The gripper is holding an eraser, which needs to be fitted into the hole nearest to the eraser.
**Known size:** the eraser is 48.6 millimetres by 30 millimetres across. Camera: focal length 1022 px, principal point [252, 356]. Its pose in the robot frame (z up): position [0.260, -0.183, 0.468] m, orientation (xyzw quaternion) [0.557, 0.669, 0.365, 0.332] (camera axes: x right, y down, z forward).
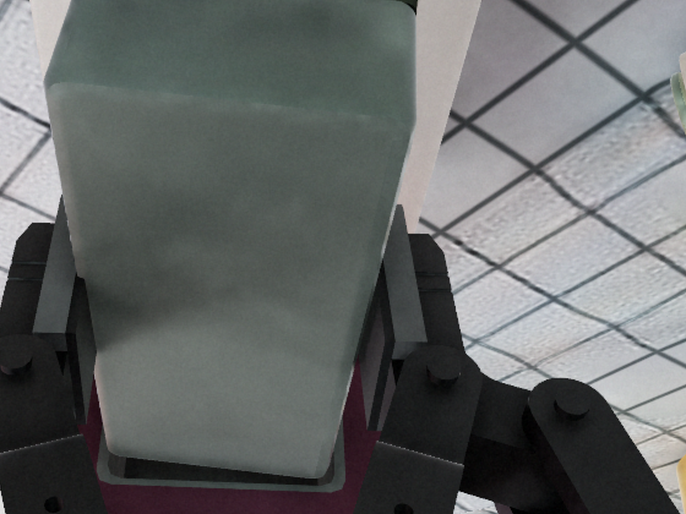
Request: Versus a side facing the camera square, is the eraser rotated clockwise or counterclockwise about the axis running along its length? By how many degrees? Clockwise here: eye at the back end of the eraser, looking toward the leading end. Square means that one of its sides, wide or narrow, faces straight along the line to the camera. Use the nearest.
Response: 5 degrees clockwise
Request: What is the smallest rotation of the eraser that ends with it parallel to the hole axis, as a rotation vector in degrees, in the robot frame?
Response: [0, 0, 0]
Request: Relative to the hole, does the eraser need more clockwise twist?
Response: No.
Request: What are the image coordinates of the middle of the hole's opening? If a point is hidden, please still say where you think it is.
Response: [223, 418]
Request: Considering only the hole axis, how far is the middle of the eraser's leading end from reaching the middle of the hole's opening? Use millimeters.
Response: 0.5 mm
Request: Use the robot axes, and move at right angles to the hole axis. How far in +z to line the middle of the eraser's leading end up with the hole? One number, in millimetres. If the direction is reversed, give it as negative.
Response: 1.7
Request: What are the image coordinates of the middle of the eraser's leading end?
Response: [223, 410]
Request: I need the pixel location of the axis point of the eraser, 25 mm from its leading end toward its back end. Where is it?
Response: [226, 353]
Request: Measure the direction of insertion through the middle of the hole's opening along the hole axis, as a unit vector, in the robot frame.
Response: [0.99, 0.12, 0.00]
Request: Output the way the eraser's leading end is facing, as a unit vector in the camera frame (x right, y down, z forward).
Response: [-0.04, 0.52, 0.86]
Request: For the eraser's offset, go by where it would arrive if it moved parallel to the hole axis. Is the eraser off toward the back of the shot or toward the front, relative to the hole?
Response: Toward the back
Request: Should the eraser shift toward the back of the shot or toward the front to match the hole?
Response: Toward the front
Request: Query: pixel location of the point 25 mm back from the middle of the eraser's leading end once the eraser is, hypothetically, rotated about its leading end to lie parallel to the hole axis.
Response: [226, 353]
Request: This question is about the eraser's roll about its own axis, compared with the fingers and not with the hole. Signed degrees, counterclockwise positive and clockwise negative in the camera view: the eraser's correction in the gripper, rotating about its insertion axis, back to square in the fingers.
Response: 6°
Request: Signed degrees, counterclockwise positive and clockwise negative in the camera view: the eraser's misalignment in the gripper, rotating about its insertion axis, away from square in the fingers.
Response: -6°
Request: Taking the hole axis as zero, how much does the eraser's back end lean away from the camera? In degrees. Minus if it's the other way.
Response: 0
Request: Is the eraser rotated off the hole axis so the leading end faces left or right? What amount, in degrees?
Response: 0 degrees
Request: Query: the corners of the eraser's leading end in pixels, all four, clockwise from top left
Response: [132, 343], [331, 366], [322, 482], [109, 457]
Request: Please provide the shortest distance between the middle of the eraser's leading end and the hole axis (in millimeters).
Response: 1.7
